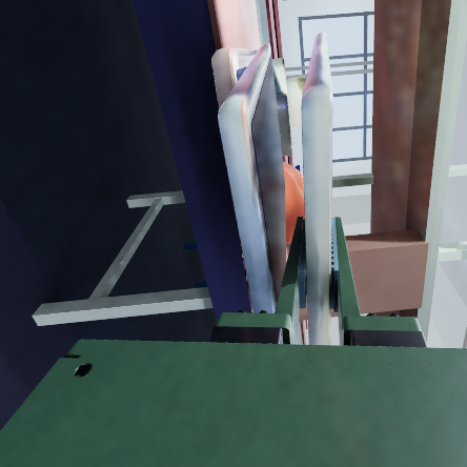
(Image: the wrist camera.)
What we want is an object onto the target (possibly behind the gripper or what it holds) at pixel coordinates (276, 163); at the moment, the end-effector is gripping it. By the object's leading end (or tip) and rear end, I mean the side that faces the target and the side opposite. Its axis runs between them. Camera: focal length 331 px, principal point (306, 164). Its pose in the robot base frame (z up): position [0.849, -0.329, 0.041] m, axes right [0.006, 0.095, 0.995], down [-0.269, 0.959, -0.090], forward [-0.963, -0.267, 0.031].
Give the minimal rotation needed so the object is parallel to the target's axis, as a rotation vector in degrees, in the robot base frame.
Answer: [6, -3, 0]

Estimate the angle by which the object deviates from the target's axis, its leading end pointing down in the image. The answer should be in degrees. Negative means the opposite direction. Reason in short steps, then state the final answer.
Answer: Leading end at (314, 158)
10 mm back along its center line: (325, 158)
If it were straight, that would be at (325, 157)
The difference has a component of 1.0 px down in the image
At about 1.16 px/mm, that's 1.0 / 1.16 = 0.9 mm
Its rear end leans asin(0.9 / 10) = 5° that way, so its leading end points up in the image
Final answer: -5

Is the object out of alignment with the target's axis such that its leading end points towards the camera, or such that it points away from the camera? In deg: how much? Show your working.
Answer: If it were straight, the object would be seen about 93° from end-on
It's seen about 88° from end-on
Its rear end leans 93 - 88 = 5° towards the camera, so its leading end points away from the camera
Final answer: away, 5°

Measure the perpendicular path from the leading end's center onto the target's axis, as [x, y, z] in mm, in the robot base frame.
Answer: [-10.3, -1.0, 0.0]

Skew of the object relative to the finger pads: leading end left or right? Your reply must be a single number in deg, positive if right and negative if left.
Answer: -90

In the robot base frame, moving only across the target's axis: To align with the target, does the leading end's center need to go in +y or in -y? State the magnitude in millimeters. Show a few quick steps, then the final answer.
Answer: Move down in the image ≈ 1.9 mm, along [-0.28, 0.96, 0.00]
Move away from the camera ≈ 10.2 mm, along [-0.96, -0.28, 0.00]
y: 1.9 × 0.96 + 10.2 × -0.28 = -1.0 mm
Final answer: -y, 1.0 mm

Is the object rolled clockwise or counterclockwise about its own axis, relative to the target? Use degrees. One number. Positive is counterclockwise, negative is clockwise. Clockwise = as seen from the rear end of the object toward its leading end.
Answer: 1

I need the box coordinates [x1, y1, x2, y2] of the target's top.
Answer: [244, 41, 289, 402]

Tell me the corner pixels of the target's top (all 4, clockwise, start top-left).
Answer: (270, 41), (285, 179), (289, 402), (244, 103)

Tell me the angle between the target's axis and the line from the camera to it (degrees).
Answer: 87°

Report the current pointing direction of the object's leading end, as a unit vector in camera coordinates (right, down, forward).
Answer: [-1.00, 0.00, 0.05]

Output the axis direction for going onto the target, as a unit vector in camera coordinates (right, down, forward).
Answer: [-1.00, 0.09, -0.03]

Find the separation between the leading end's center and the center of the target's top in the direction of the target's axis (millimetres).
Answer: 33.1 mm

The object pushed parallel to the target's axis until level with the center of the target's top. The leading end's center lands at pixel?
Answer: (275, 161)
